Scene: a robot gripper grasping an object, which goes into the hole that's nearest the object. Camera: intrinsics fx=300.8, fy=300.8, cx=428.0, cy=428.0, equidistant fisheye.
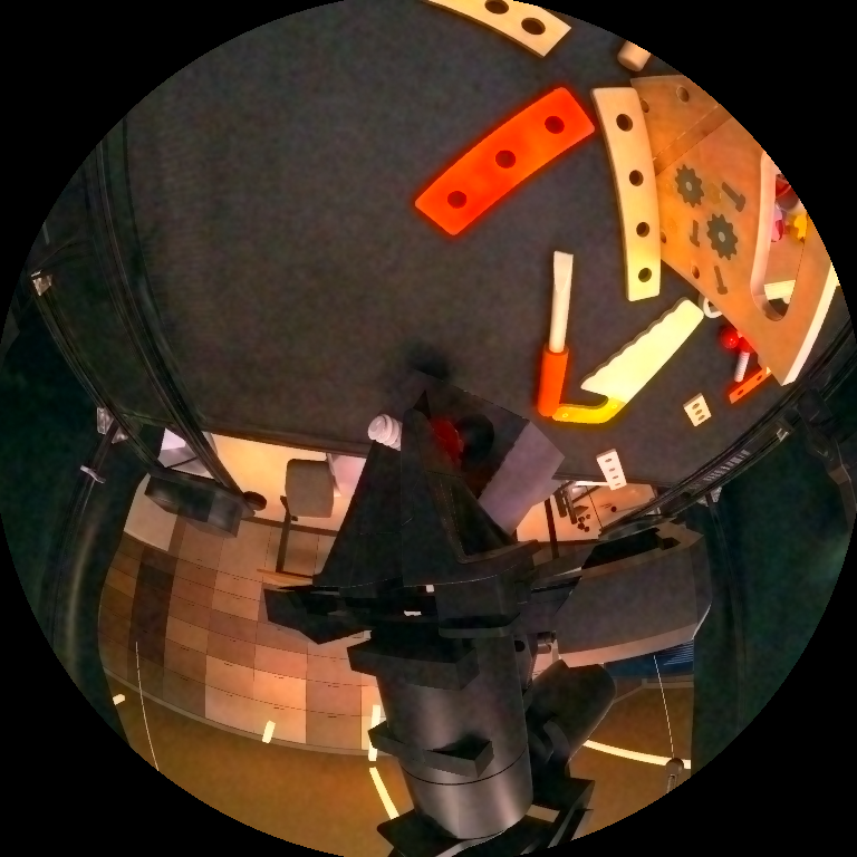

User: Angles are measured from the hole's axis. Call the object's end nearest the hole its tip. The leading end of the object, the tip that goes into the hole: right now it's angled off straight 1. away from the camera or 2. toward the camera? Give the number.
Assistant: 1
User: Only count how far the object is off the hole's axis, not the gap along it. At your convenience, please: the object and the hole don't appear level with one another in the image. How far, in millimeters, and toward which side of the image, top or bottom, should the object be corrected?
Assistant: Toward the top, 12.7 mm
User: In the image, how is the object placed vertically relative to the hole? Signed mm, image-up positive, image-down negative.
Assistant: -12.7 mm
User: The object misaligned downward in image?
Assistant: Yes
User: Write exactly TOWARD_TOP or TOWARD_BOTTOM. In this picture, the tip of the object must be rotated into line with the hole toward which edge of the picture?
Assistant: TOWARD_BOTTOM
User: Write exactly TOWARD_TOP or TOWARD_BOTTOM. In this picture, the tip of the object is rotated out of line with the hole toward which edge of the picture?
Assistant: TOWARD_TOP
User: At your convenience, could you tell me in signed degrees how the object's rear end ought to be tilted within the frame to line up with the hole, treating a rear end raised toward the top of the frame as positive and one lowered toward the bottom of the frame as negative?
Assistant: +2°
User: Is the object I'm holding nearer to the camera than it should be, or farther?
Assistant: It's farther than it should be.
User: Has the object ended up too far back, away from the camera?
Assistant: Yes
